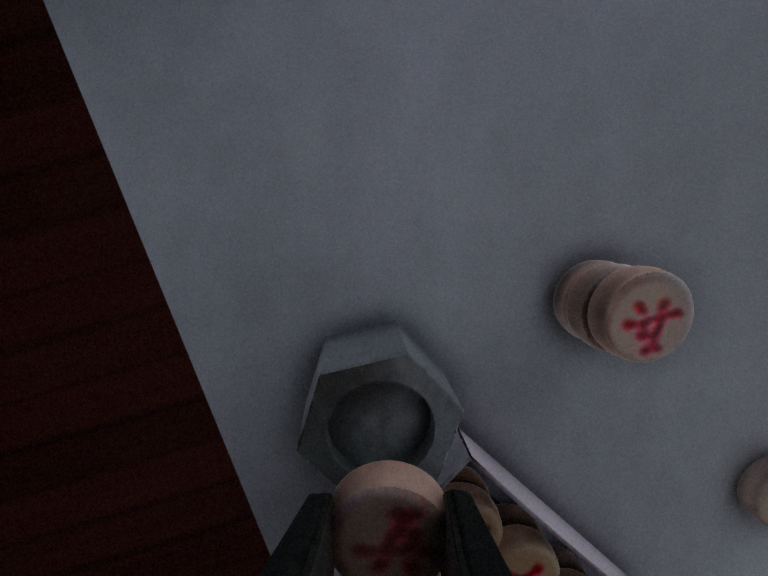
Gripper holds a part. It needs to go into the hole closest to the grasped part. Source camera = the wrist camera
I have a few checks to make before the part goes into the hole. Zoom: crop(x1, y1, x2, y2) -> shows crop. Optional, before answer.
crop(230, 230, 550, 550)
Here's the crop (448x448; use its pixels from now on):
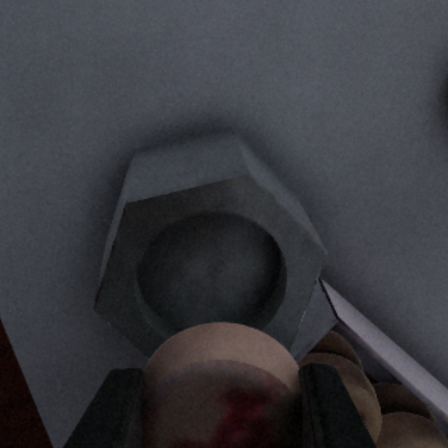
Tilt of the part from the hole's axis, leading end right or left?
Right
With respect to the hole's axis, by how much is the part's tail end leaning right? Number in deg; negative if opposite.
-6
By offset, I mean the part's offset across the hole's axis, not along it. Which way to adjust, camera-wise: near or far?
Near.
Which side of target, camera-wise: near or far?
Far.
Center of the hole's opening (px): (211, 282)
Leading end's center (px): (222, 391)
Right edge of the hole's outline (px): (286, 270)
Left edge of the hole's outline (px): (134, 294)
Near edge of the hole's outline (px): (201, 211)
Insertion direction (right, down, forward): [-0.08, -0.21, 0.97]
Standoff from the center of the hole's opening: 22 mm
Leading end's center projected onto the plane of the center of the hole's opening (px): (211, 311)
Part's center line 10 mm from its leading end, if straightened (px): (229, 440)
